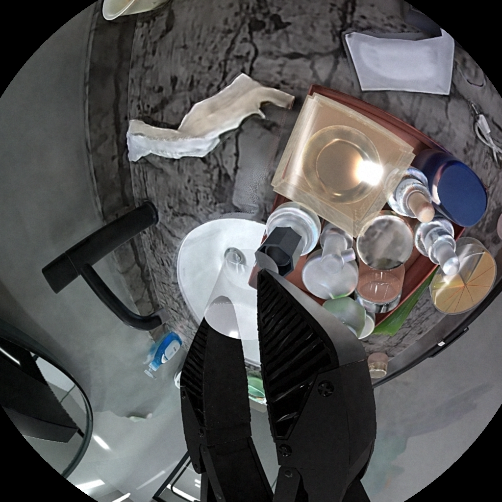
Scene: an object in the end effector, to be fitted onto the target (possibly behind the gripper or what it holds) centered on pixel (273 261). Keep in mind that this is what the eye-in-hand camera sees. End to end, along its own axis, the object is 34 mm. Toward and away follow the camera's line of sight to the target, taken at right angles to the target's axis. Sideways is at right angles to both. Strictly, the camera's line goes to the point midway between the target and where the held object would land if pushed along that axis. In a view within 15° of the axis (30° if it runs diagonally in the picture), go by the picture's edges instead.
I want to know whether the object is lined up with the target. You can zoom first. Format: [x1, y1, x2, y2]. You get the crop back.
[170, 190, 330, 350]
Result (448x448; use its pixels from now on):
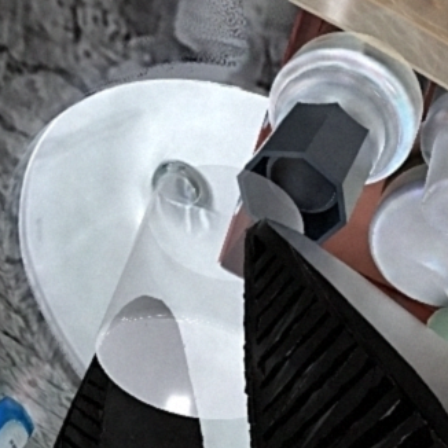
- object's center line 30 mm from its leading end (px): [193, 354]
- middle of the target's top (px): [290, 199]
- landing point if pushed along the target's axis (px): [256, 184]
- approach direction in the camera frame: [0.43, -0.52, 0.73]
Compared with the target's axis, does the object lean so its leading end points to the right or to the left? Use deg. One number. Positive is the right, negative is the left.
-16
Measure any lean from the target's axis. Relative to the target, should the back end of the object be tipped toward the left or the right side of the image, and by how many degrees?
Toward the left side, 16 degrees
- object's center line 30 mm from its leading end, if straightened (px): [144, 335]
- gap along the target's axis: 15.9 mm
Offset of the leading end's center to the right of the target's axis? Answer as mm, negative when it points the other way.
-8.1
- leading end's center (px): [224, 228]
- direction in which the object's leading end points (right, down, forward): [0.16, -0.61, 0.78]
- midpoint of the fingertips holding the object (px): [205, 265]
